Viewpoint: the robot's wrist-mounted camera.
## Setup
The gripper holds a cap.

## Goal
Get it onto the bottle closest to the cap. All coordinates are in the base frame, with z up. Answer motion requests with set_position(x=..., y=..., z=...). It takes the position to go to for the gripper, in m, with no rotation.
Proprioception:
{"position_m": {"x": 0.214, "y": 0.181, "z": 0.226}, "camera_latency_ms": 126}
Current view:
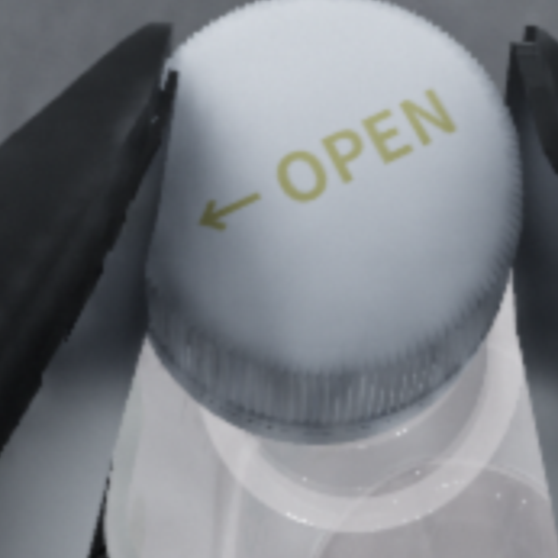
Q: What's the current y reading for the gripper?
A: 0.181 m
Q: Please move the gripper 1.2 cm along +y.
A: set_position(x=0.214, y=0.193, z=0.226)
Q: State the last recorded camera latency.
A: 126 ms
